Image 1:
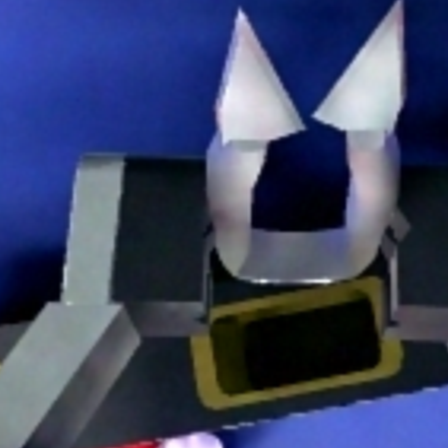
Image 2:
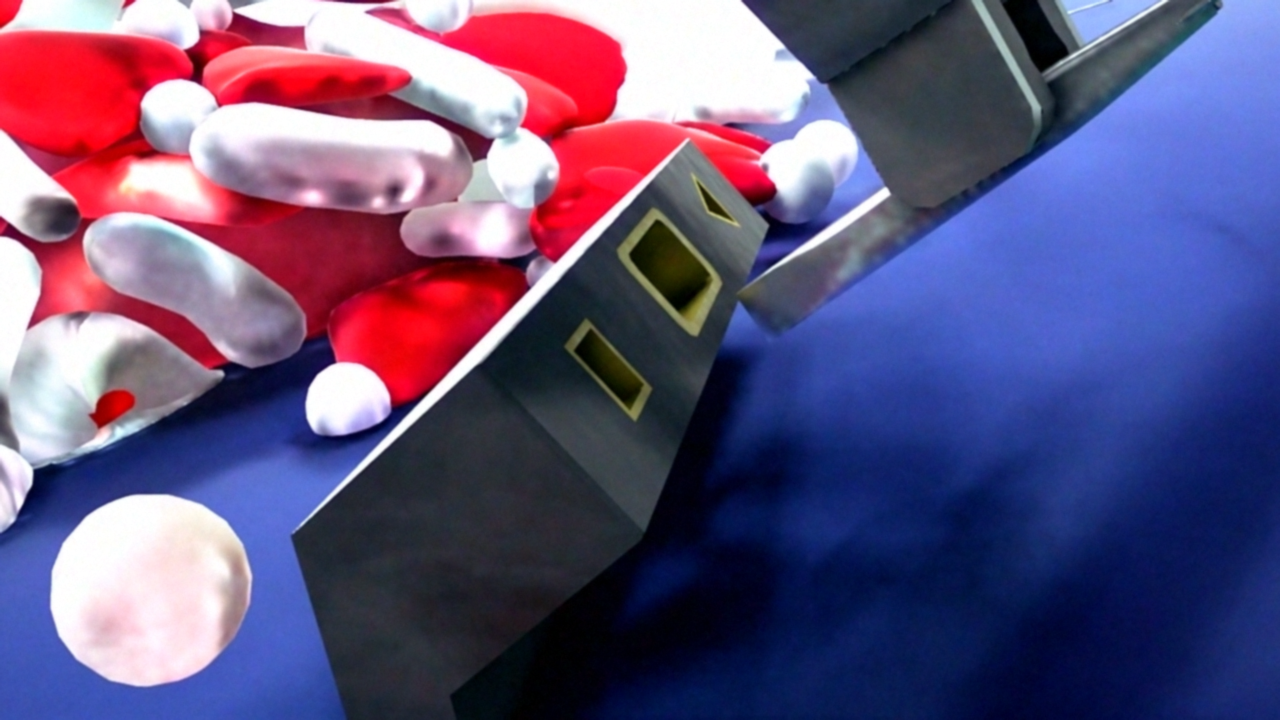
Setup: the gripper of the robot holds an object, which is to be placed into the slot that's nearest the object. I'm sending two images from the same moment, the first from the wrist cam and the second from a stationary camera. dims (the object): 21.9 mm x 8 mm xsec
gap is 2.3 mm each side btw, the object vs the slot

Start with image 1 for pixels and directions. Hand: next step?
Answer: Swing the object's back end 11° left and 5° down in the image, pivoting on its leading end. Twist it 9° counterclockwise, as seen from its back end. Shift the object 12.8 mm down in the image. Then guide it straight in.
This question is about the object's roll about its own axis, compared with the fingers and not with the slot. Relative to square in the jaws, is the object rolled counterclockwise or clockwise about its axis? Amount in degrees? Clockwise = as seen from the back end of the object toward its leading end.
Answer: counterclockwise, 2°
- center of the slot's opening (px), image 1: (294, 342)
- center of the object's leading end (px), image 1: (295, 258)
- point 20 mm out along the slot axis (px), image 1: (270, 341)
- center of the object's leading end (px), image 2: (757, 314)
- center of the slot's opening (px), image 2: (673, 267)
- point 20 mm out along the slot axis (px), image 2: (778, 173)
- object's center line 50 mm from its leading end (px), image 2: (1065, 95)
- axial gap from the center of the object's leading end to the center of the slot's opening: 5.2 mm
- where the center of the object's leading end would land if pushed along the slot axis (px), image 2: (729, 337)
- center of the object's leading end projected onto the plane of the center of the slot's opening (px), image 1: (300, 261)
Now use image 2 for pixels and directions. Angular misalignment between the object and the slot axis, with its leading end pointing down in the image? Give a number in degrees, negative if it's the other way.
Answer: -4
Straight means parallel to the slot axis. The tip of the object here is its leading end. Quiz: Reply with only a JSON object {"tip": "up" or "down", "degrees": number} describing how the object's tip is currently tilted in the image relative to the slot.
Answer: {"tip": "up", "degrees": 4}
